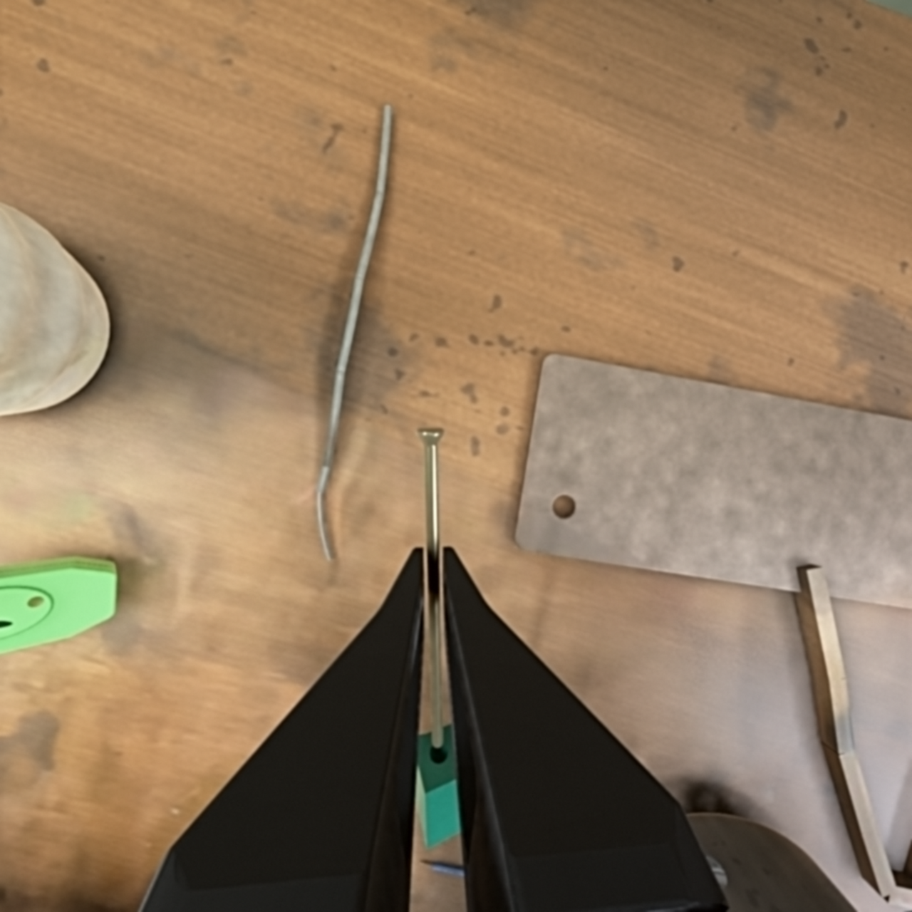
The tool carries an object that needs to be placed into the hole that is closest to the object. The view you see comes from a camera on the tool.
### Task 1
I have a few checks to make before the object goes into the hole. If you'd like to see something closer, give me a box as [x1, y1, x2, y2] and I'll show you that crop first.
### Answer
[370, 650, 510, 790]
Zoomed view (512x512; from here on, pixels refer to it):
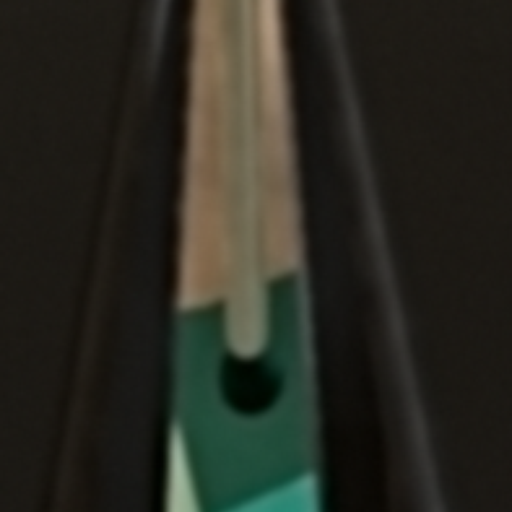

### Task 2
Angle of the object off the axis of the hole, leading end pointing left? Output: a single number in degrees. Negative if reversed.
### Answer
-0.3

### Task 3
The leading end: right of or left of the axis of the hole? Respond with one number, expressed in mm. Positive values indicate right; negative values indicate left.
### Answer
-0.4

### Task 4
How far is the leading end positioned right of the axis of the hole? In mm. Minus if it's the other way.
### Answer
-0.4

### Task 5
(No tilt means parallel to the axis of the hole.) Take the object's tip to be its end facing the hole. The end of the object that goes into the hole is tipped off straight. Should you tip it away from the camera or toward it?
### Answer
away

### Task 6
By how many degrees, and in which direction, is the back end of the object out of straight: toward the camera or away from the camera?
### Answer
2.5°, away from the camera

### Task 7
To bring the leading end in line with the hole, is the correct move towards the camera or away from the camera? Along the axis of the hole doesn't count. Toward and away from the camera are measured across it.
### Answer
away

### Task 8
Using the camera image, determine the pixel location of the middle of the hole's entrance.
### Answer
(251, 375)

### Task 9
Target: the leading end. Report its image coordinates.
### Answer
(247, 338)

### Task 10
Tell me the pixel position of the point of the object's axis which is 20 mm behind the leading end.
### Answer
(243, 174)

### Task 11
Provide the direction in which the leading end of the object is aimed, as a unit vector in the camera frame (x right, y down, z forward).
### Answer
[0.01, 0.97, 0.23]

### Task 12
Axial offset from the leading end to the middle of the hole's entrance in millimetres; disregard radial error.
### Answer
7.7 mm

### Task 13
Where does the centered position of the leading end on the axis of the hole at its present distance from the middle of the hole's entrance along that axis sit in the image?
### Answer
(250, 320)

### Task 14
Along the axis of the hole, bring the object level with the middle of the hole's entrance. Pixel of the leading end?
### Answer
(248, 394)
